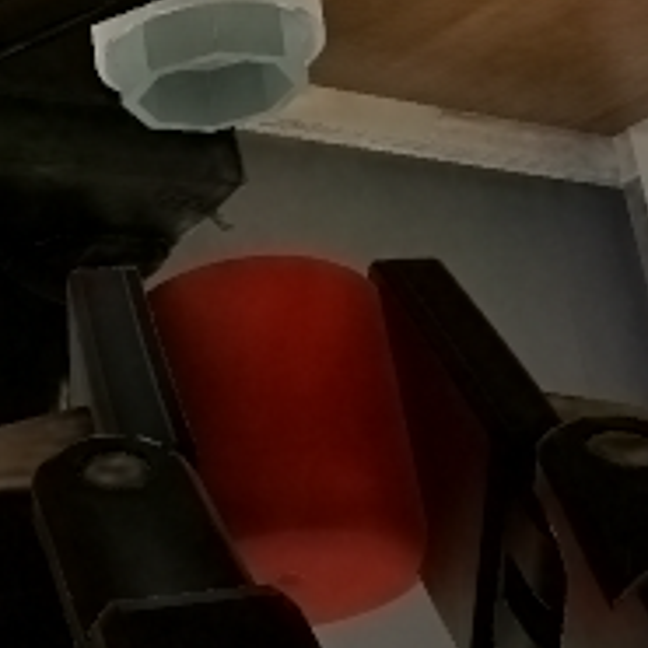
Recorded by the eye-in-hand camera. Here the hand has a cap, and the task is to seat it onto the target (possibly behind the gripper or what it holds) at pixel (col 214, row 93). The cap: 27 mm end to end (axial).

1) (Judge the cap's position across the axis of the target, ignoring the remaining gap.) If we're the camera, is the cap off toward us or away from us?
away from us

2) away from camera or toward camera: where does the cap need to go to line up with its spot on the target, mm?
toward camera, 2 mm

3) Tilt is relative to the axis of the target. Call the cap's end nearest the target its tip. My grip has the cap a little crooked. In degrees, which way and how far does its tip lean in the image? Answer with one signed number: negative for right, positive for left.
2°

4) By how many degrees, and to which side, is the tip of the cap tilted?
2° to the left

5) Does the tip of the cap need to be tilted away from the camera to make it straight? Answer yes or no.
no

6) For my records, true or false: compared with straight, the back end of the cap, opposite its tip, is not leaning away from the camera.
True
